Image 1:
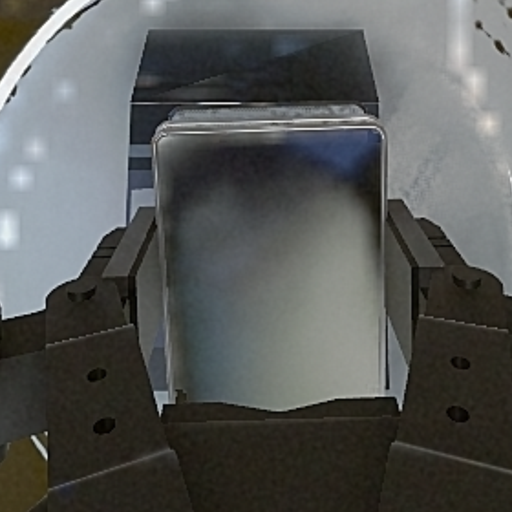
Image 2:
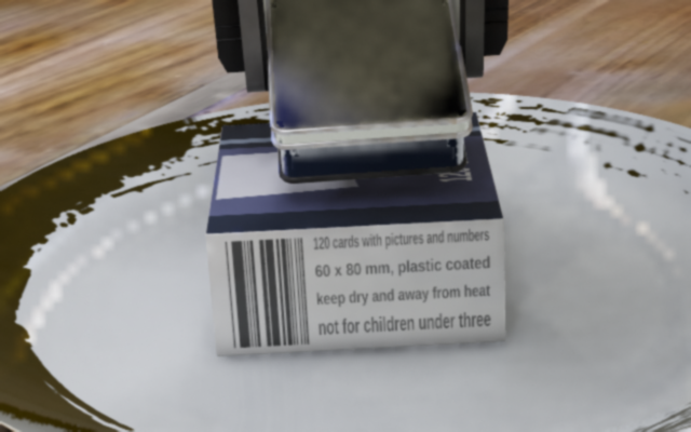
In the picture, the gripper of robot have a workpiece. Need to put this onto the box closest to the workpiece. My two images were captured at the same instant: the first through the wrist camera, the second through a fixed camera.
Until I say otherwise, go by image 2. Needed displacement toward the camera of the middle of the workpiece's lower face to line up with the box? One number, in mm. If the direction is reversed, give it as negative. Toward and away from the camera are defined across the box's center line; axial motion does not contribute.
+5.3

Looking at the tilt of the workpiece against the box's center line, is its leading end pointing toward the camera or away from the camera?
Away

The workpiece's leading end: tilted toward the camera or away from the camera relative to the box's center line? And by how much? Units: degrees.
21° away

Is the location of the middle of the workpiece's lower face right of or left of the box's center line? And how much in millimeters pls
4.7 mm right

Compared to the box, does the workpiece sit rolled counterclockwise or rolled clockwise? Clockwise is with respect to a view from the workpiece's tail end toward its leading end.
Counterclockwise

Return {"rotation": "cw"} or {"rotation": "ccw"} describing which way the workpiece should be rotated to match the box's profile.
{"rotation": "cw"}
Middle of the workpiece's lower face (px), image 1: (271, 233)
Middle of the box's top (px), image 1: (254, 238)
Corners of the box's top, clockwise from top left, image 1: (129, 98), (380, 97), (391, 392), (116, 393)
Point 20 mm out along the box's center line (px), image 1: (253, 253)
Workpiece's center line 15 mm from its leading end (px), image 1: (272, 268)
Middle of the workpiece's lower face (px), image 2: (364, 90)
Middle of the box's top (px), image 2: (351, 167)
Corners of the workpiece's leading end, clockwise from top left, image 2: (271, 15), (440, 4), (468, 173), (279, 186)
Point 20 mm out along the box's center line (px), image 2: (348, 100)
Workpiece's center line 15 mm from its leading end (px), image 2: (362, 48)
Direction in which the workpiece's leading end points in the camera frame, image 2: [0.04, 0.71, 0.70]
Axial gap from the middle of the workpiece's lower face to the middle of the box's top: 20.9 mm
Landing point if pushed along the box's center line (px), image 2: (367, 159)
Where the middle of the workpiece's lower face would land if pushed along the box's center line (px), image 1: (270, 220)
